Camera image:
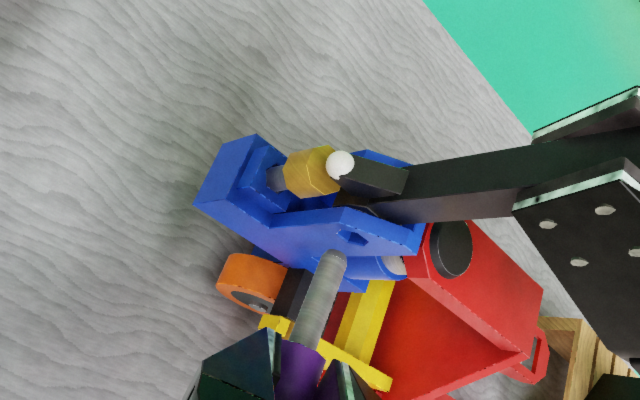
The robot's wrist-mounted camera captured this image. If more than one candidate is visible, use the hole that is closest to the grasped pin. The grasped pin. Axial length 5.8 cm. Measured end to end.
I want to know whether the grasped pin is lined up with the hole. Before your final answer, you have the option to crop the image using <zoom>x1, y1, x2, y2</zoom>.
<zoom>240, 170, 430, 360</zoom>
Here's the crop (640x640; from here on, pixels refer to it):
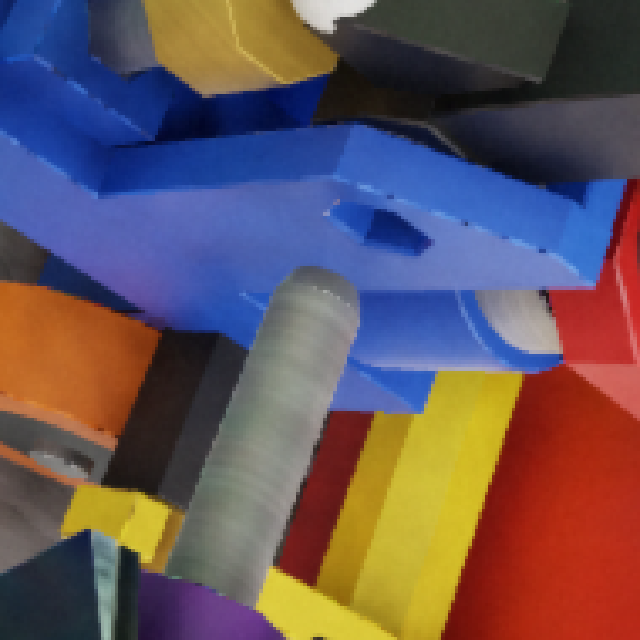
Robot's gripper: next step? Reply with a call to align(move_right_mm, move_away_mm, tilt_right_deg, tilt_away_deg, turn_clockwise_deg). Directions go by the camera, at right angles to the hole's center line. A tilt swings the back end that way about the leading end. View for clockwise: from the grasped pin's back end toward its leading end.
align(2.6, 0.3, 0, 5, 0)
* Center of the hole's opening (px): [378, 228]
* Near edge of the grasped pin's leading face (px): [331, 267]
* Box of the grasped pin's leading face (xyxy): [287, 261, 364, 303]
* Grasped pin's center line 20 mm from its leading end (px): [246, 491]
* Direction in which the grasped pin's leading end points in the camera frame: [0.34, -0.82, 0.46]
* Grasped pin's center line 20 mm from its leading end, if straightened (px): [244, 495]
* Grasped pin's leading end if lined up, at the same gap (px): [353, 294]
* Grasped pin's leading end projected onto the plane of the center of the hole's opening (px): [351, 216]
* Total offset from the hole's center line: 2.6 mm
